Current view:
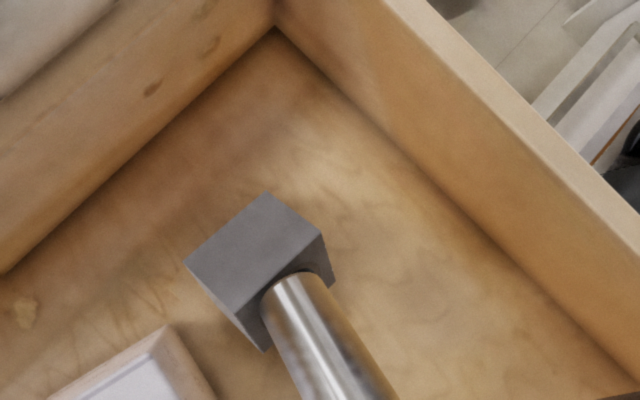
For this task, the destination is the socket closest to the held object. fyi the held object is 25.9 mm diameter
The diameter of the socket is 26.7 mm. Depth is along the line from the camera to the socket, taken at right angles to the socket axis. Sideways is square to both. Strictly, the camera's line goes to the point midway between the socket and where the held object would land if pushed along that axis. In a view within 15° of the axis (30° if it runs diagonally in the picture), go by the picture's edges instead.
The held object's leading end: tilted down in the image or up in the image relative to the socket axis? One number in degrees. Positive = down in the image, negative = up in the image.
-15
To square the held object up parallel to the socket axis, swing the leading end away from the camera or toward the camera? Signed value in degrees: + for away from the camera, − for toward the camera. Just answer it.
-7
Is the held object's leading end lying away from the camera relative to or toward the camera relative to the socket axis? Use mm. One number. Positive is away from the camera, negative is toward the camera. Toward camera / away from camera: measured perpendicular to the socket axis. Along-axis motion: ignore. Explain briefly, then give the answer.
Leading end at [289, 295], socket at [291, 295]
Gap along the axis ≈ 6.1 mm
Pushed straight in, it lands at [279, 285]
Its miss has a component of 16.2 px toward the camera
Scale that way ≈ 1.23 px/mm
Offset = 16.2 / 1.23 = 13.2 mm
So: -13.2
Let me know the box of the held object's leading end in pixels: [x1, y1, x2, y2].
[257, 269, 320, 318]
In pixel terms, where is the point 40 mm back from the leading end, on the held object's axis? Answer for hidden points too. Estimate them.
[342, 386]
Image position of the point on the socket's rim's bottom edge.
[269, 321]
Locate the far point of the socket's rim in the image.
[302, 305]
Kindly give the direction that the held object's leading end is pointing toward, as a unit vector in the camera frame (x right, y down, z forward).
[-0.46, -0.60, 0.65]
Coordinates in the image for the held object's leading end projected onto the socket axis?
[302, 305]
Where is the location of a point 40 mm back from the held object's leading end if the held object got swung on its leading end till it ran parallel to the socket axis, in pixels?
[370, 366]
